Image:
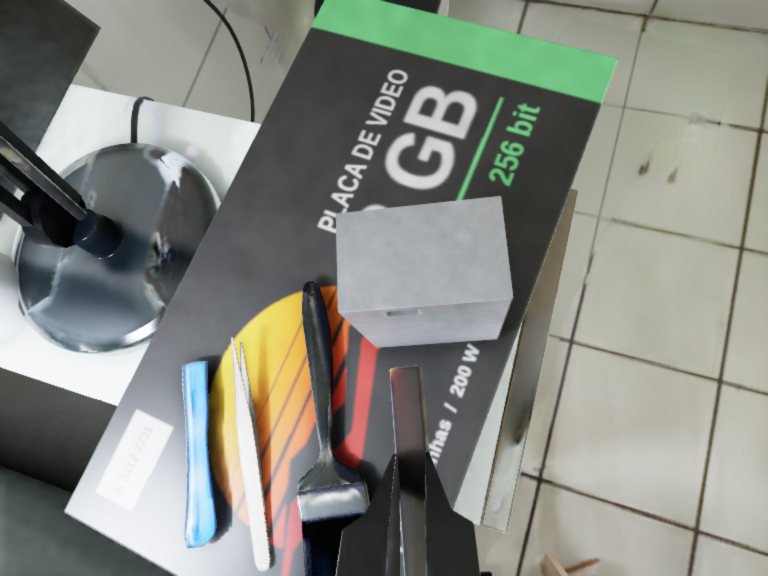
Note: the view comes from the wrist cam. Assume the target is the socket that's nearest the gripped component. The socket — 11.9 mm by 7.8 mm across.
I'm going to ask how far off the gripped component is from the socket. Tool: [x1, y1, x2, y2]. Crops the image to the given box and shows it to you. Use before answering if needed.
[280, 270, 490, 480]
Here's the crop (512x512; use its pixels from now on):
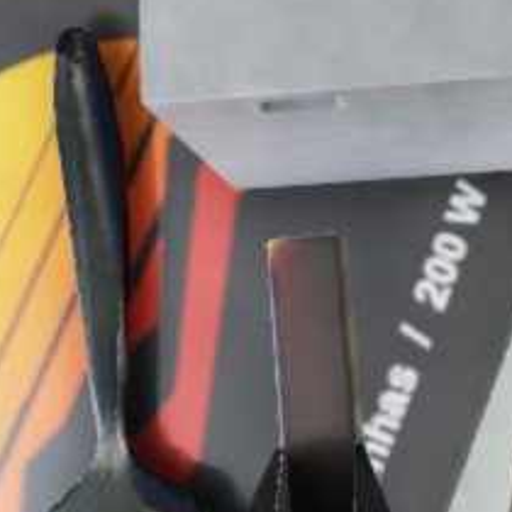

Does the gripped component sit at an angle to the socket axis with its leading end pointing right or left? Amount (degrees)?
Left, 1°

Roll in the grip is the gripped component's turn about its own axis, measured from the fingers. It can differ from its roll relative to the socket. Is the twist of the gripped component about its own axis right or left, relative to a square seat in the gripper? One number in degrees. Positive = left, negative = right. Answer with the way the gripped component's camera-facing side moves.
8

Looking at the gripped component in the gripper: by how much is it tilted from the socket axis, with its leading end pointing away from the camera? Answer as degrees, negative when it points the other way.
0

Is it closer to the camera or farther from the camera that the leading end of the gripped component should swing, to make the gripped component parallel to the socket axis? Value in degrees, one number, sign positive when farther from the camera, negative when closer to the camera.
0

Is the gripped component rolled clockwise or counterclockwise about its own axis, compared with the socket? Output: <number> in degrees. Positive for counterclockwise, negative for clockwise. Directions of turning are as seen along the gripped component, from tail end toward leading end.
7
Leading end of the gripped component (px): [306, 238]
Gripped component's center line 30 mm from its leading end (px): [325, 466]
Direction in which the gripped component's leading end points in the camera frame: [-0.07, -0.96, 0.28]

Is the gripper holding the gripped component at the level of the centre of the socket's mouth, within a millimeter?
No
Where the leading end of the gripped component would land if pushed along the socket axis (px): [299, 105]
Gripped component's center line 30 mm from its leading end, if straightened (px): [320, 466]
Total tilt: 1°
